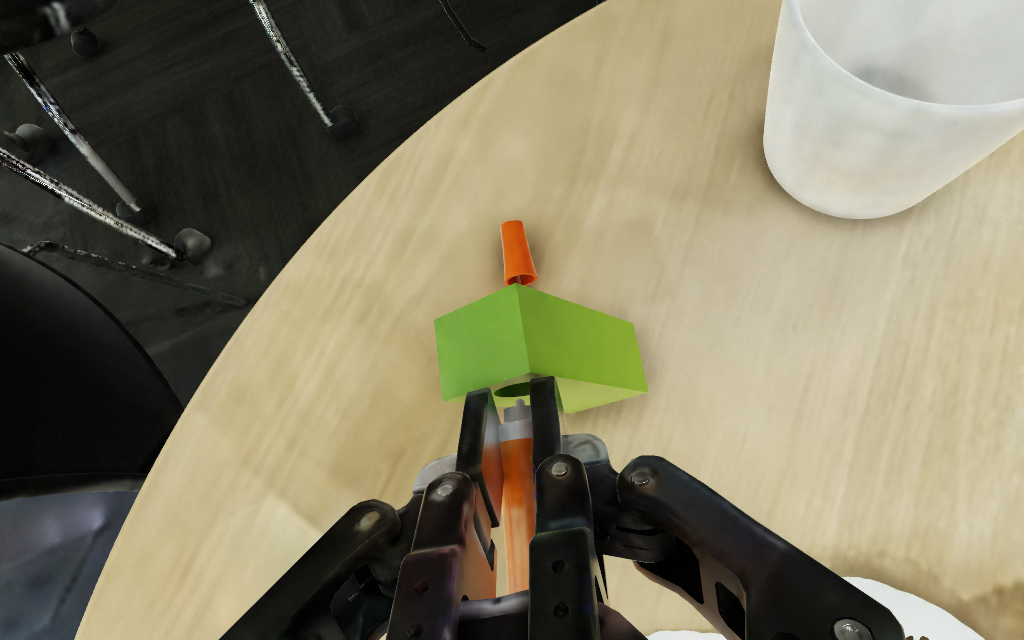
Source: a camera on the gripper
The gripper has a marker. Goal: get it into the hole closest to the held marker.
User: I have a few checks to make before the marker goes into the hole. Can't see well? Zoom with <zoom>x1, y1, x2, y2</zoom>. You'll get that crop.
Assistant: <zoom>380, 300, 630, 550</zoom>
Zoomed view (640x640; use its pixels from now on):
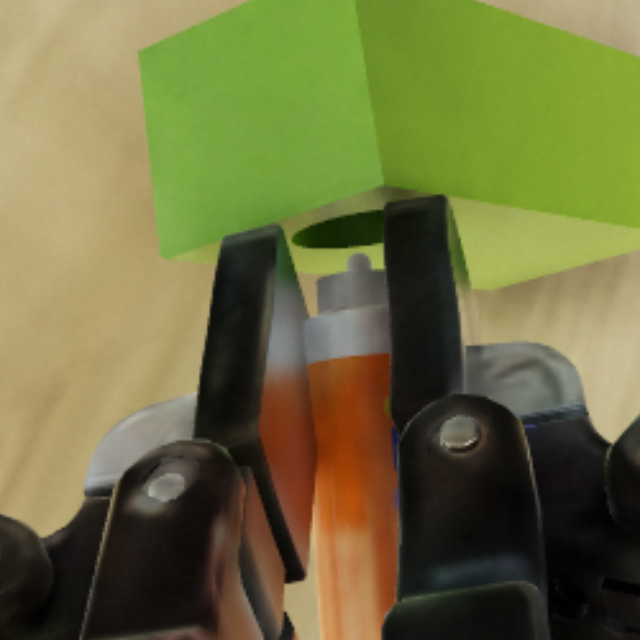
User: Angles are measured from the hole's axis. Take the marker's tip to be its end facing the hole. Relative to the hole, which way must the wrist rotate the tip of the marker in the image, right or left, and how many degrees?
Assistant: Left, 3.8 degrees
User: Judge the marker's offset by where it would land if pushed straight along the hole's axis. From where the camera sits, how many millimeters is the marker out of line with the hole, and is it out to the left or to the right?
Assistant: 1.7 mm, to the left
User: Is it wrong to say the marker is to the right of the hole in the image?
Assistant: Yes
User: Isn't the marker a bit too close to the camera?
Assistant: Yes
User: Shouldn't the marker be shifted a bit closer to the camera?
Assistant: No
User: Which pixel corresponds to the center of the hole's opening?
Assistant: [368, 229]
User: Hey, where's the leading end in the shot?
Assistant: [358, 252]
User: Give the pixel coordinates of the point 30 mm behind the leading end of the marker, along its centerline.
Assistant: [379, 506]
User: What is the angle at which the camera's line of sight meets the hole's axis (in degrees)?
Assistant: 77.5°
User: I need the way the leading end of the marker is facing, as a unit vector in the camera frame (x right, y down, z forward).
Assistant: [-0.08, -0.94, 0.32]
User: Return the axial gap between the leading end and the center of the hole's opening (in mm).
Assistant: 3.8 mm
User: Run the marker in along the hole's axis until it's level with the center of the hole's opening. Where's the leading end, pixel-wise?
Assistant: [353, 222]
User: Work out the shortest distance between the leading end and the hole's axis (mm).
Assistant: 5.4 mm
